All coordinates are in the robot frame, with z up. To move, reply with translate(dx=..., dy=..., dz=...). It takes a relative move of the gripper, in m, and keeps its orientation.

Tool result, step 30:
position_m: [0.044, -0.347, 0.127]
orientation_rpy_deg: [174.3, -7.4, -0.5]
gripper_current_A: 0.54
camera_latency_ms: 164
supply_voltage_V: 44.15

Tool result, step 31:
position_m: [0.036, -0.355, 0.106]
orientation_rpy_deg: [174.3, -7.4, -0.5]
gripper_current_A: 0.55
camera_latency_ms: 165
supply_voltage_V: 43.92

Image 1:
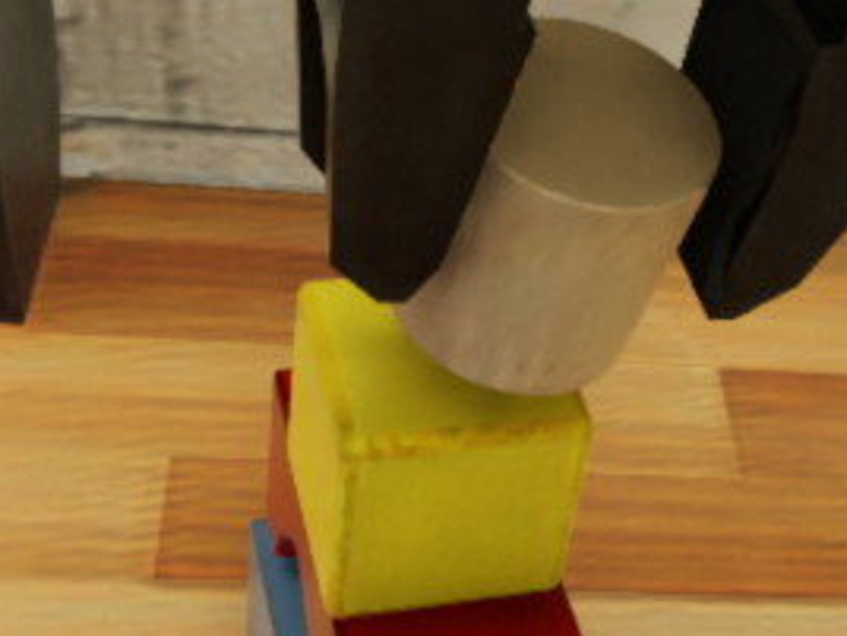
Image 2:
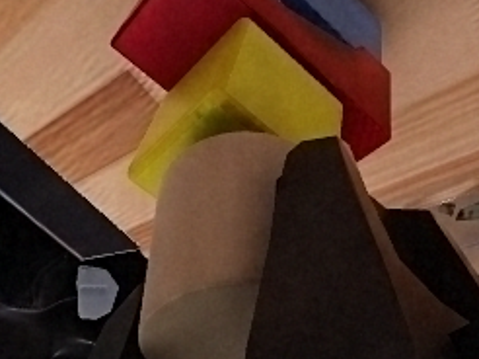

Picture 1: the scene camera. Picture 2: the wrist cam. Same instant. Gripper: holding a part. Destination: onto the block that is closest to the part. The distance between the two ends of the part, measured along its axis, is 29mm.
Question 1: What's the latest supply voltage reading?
43.92 V

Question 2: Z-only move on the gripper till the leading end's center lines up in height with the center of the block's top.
translate(dx=0.000, dy=0.000, dz=-0.007)

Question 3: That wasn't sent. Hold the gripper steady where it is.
translate(dx=0.000, dy=0.000, dz=0.000)

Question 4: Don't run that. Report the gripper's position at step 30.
[0.044, -0.347, 0.127]
